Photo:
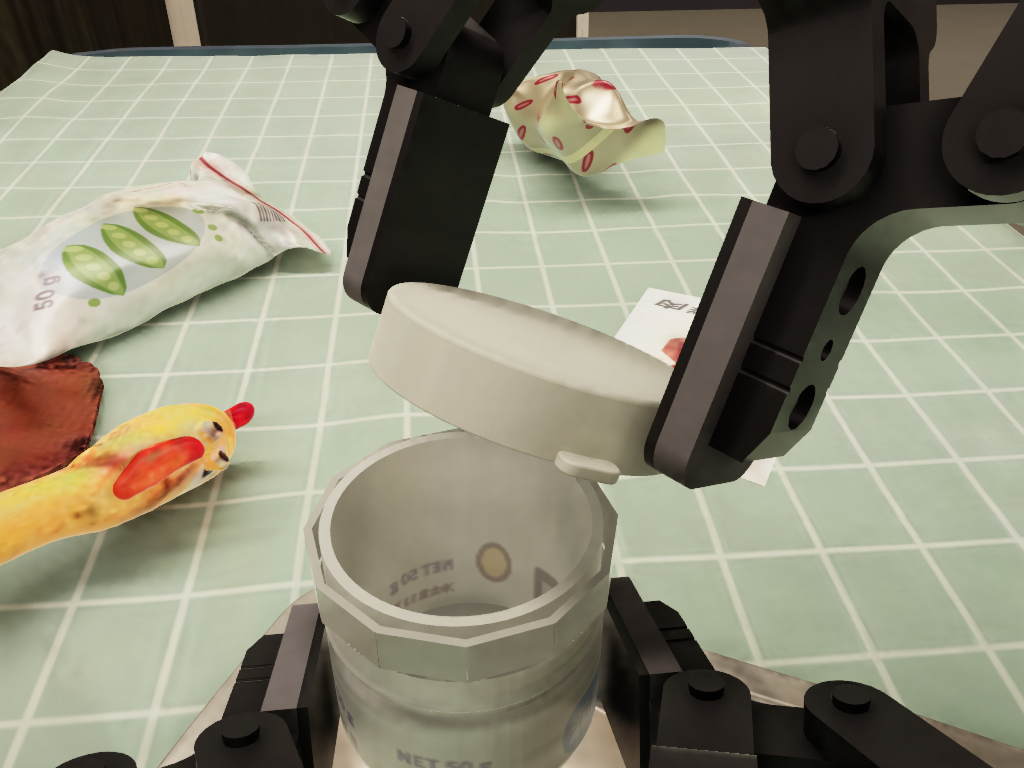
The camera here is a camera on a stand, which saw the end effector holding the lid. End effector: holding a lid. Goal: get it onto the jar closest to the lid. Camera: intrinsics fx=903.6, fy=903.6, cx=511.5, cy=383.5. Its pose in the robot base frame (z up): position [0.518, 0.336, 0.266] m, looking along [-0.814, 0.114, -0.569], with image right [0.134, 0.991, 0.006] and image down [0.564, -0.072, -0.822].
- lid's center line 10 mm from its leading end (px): (548, 349)
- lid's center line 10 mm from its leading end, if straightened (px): (529, 355)
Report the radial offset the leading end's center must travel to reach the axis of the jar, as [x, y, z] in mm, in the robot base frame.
[8.9, -11.9, 0.0]
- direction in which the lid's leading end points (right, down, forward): [-0.32, 0.92, 0.24]
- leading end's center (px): (528, 407)
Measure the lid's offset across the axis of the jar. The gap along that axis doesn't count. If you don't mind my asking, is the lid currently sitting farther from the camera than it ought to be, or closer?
farther
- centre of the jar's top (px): (462, 514)
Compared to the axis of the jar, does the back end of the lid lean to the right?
yes
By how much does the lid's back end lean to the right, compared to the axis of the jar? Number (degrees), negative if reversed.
18
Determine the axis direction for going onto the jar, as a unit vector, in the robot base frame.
[0.00, 0.00, -1.00]
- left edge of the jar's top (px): (319, 516)
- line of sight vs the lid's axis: 75°
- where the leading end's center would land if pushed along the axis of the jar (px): (527, 473)
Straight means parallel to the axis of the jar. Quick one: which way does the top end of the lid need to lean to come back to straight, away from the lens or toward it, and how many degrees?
Toward the lens, 20°
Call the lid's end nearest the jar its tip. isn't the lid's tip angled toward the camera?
yes
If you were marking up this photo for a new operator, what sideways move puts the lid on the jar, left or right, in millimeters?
Left, 10.8 mm
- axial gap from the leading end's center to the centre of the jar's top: 13.9 mm
